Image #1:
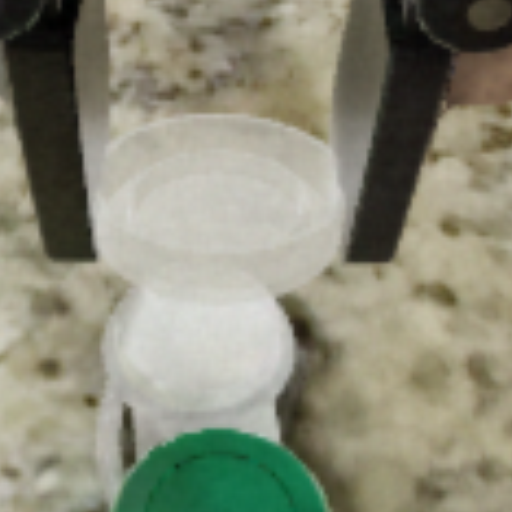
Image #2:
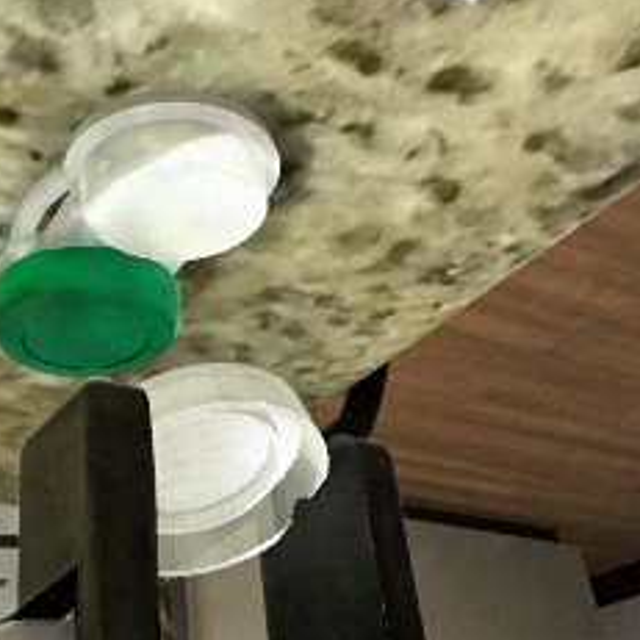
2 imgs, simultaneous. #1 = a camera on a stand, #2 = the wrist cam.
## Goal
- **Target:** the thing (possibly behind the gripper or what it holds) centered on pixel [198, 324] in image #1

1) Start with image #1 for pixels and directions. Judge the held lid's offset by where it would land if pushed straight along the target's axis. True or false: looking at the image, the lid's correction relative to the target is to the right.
False

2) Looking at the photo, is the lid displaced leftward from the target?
No

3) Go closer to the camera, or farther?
Farther.

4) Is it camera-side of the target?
Yes.

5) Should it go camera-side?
No.

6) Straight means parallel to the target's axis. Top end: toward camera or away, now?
away

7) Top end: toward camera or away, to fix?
toward
